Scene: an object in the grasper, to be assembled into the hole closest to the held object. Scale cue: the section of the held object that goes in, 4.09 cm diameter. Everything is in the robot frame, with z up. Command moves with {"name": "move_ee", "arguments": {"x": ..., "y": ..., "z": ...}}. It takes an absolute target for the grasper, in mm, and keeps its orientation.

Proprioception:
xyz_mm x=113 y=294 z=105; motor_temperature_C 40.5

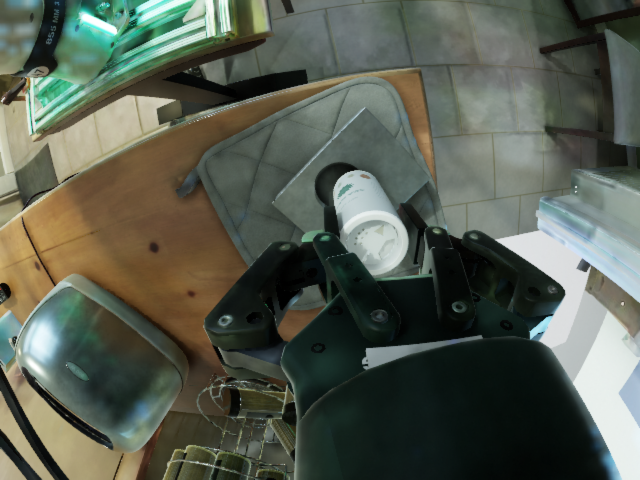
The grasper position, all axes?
x=113 y=294 z=105

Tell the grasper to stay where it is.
{"name": "move_ee", "arguments": {"x": 113, "y": 294, "z": 105}}
